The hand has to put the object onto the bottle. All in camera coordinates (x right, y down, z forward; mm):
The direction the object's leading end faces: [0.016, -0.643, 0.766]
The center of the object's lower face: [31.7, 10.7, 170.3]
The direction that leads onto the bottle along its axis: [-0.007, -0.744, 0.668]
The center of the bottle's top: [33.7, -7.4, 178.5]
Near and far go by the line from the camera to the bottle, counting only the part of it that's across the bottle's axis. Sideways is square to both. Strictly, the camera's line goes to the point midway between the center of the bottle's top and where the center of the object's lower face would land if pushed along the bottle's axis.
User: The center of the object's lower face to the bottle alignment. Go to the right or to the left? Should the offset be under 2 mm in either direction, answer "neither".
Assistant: right
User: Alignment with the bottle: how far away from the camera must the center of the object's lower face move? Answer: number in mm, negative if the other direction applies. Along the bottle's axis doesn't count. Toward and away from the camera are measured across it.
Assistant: -5
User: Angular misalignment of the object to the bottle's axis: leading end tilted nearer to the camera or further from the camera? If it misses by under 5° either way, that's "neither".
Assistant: further
